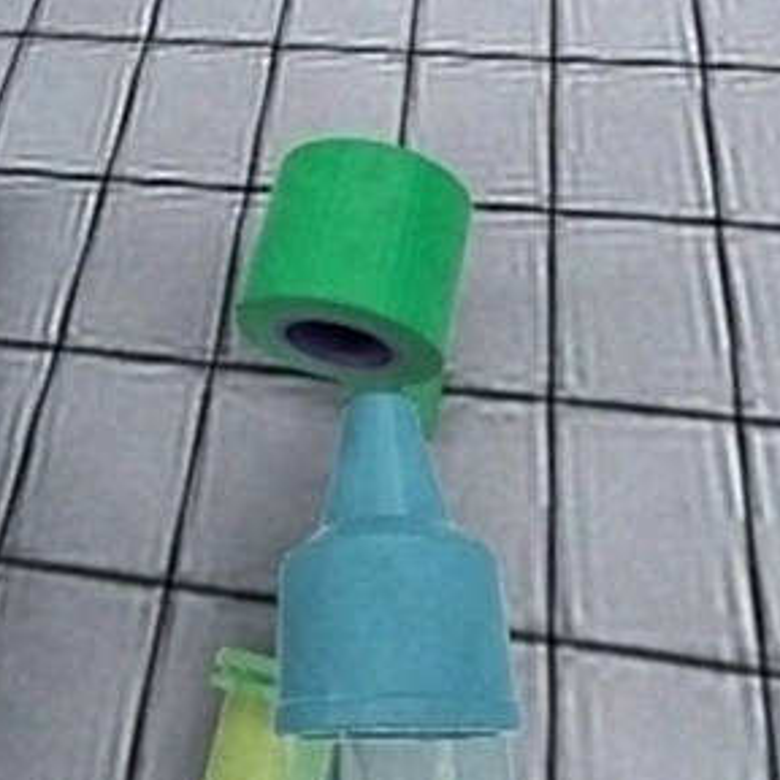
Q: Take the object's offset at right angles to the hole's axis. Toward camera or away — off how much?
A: 5.2 mm toward the camera.
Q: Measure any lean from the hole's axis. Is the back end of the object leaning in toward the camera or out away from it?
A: toward
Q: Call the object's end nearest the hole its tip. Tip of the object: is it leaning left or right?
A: Left.
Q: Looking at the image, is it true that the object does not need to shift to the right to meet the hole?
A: Yes
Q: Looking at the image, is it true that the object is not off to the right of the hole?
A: No
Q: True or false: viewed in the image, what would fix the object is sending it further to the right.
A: False
